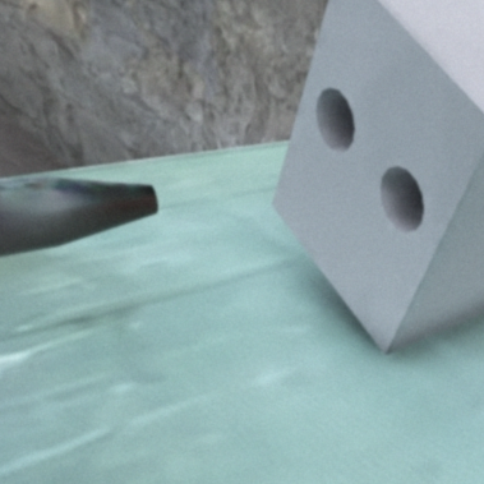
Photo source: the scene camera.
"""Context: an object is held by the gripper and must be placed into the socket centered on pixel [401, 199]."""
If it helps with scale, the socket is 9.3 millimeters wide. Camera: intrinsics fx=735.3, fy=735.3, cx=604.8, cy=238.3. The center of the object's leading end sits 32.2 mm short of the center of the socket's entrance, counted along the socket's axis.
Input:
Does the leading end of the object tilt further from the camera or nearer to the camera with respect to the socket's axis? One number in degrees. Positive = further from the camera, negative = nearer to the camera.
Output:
-5.4
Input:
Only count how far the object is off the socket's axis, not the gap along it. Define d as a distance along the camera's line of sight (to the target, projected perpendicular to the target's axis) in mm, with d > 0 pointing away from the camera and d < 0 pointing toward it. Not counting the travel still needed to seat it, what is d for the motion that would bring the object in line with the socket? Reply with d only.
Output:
6.2
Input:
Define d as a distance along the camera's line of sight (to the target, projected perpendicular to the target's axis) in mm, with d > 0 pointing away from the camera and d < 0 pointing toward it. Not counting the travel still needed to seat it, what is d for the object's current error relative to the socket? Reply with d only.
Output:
-6.2
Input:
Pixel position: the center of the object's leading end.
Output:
(153, 199)
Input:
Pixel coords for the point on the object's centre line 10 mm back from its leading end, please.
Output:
(24, 214)
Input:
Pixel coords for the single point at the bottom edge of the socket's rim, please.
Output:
(410, 232)
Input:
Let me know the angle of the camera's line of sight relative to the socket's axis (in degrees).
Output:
54.3
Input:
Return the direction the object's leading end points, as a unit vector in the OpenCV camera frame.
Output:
[0.69, -0.17, 0.71]
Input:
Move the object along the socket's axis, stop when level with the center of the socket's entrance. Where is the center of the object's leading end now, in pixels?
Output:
(418, 150)
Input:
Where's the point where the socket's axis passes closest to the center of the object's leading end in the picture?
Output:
(147, 262)
